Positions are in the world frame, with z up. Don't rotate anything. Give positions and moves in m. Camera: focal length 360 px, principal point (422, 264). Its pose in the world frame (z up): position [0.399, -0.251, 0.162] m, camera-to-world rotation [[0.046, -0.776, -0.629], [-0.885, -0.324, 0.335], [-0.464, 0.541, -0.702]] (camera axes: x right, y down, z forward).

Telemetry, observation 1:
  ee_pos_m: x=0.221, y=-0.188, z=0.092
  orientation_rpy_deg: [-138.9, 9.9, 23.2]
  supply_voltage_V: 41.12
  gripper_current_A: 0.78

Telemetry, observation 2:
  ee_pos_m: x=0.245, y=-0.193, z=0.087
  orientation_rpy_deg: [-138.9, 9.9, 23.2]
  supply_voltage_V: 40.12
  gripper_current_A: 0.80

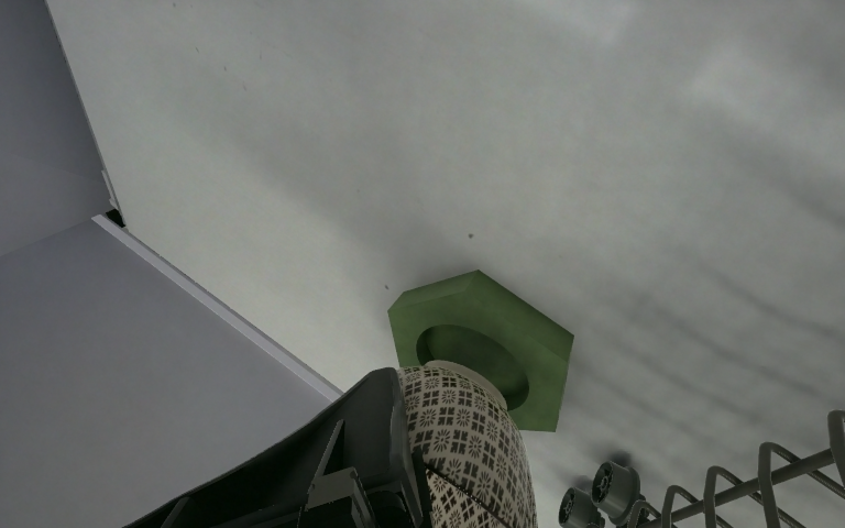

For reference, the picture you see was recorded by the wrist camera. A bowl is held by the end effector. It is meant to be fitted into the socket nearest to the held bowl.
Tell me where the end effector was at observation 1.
x=0.221, y=-0.188, z=0.092
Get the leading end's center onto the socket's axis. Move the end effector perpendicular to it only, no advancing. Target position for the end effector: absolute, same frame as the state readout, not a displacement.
x=0.235, y=-0.189, z=0.087
